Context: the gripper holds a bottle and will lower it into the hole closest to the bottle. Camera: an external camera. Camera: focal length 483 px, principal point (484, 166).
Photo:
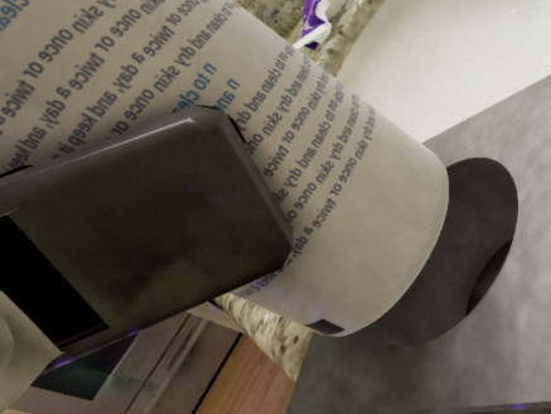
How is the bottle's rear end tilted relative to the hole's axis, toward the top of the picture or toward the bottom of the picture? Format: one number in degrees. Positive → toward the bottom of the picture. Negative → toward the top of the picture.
0

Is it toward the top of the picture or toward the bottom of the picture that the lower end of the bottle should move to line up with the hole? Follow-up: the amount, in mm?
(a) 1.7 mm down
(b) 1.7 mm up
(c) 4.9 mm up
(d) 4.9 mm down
c

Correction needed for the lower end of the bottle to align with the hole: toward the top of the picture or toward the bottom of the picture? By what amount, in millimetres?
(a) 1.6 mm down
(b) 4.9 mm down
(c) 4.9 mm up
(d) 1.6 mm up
c

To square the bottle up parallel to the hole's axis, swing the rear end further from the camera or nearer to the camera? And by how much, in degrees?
5° nearer

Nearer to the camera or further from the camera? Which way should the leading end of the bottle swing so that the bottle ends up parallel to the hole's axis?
Further

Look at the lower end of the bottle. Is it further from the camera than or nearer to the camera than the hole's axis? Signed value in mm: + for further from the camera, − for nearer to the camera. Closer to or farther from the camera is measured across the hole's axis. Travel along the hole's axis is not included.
+5.0

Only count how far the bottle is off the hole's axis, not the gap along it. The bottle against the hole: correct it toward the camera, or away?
toward the camera

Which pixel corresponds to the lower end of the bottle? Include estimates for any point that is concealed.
(389, 244)

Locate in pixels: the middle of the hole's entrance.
(437, 242)

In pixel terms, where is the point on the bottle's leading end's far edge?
(361, 225)

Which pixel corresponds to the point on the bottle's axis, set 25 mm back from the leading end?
(269, 172)

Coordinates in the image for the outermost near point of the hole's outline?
(497, 276)

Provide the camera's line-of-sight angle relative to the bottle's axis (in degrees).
66

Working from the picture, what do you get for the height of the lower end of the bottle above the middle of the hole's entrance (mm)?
5.7

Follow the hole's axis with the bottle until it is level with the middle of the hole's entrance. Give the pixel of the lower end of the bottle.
(411, 257)

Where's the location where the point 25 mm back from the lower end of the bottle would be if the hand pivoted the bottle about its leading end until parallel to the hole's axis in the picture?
(271, 175)
